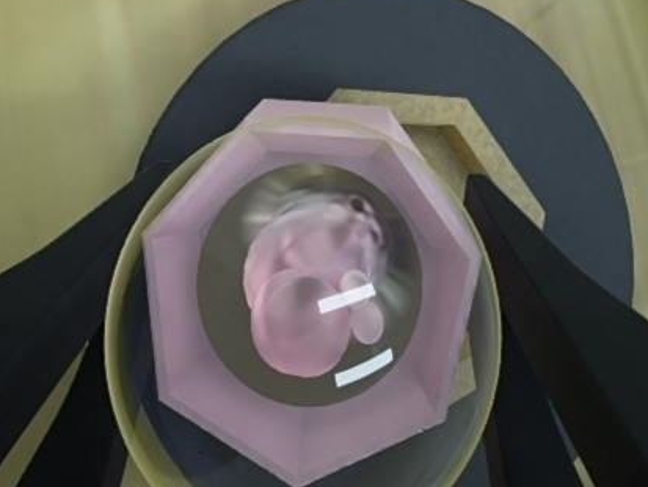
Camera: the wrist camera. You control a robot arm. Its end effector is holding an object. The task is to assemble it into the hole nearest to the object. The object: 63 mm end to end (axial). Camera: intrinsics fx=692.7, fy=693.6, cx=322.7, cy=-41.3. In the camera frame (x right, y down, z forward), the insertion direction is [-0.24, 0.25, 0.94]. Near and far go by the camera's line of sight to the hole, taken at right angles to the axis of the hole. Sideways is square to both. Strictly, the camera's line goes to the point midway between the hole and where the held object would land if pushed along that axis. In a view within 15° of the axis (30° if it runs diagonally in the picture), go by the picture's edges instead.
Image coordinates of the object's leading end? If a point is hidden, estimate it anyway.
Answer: [317, 237]

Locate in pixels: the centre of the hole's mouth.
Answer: [400, 246]

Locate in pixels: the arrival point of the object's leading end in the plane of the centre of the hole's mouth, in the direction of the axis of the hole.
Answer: [304, 230]

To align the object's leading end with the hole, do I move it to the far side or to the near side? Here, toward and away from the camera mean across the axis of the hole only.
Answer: far side

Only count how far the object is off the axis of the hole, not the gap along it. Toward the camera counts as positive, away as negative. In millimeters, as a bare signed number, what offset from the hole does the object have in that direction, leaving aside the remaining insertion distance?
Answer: 18.8

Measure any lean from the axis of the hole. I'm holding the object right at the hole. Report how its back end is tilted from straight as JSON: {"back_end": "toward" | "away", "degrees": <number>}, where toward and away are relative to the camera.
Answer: {"back_end": "toward", "degrees": 13}

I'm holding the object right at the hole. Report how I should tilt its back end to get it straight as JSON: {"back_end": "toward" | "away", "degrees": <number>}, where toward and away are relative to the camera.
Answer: {"back_end": "away", "degrees": 13}

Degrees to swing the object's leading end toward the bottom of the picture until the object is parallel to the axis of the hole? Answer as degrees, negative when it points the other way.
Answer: 8

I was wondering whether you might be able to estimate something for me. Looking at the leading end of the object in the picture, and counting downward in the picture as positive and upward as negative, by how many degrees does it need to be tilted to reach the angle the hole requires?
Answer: +8°
